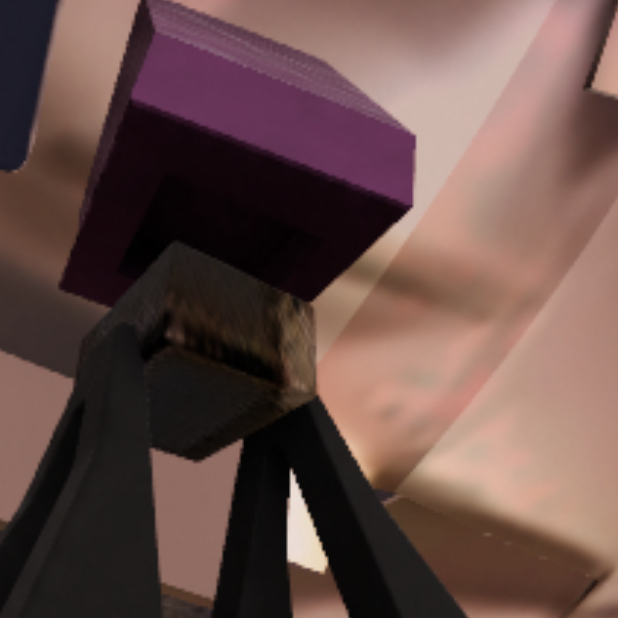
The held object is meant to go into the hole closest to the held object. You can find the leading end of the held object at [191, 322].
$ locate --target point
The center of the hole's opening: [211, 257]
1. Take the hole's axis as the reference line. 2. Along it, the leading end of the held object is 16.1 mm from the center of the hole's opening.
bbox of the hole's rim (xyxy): [112, 172, 332, 322]
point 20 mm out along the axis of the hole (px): [190, 341]
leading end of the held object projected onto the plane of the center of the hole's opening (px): [208, 255]
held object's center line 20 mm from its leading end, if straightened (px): [168, 413]
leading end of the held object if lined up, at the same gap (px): [194, 324]

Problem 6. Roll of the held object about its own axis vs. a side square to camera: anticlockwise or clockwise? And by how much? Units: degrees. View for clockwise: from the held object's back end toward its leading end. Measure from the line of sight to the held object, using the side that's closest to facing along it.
clockwise, 26°

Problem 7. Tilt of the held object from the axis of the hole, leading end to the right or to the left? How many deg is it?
left, 7°

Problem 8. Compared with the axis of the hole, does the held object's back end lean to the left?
no

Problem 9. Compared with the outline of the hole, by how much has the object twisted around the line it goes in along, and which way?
Clockwise, 11°.

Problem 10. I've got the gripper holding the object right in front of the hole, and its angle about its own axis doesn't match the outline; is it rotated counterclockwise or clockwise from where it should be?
It's rotated 11° clockwise from where it should be.

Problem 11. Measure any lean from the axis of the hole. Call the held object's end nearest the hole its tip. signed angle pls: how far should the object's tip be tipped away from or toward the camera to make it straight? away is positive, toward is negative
-7°

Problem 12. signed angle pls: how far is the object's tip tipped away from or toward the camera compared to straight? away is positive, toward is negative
+7°
